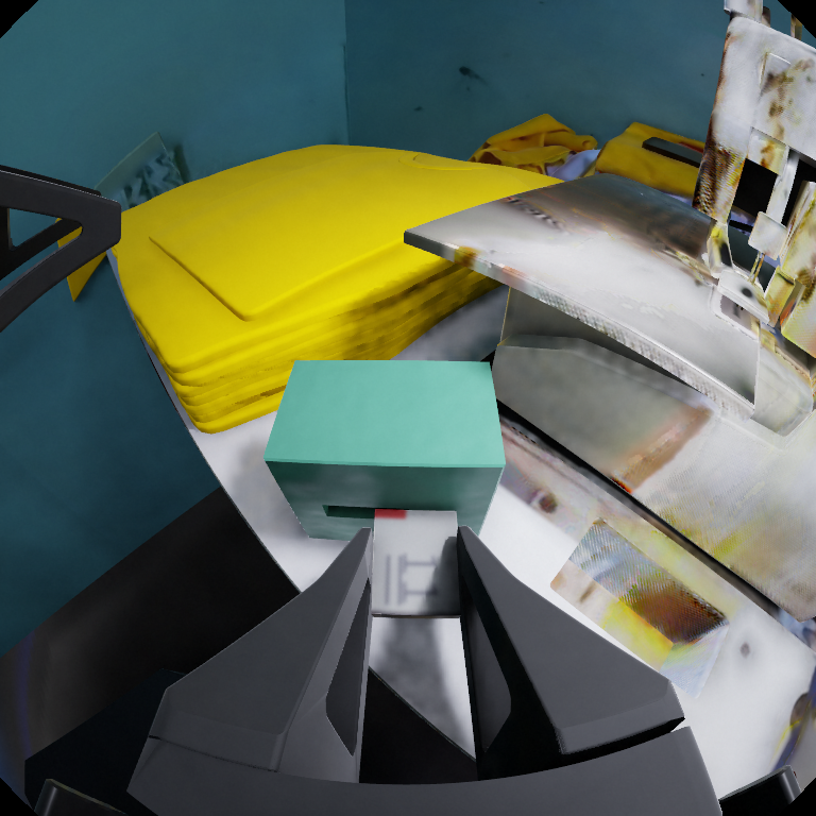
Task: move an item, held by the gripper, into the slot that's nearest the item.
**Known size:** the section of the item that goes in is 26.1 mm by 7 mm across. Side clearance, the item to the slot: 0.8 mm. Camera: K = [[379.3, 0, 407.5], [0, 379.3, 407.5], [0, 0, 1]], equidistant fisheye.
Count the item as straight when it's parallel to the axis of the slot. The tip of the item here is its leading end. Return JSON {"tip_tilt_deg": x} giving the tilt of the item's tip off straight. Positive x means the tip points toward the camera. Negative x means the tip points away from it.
{"tip_tilt_deg": 3}
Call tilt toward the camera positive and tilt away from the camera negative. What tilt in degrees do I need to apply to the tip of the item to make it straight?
-3°
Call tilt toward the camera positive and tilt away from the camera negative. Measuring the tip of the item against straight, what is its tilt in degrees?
+3°
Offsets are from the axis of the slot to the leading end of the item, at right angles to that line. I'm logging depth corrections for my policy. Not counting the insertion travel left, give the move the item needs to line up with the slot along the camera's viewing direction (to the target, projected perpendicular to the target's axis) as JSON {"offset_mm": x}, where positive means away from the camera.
{"offset_mm": 2.8}
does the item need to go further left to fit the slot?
yes
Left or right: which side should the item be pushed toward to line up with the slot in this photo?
left
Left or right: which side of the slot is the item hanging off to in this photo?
right
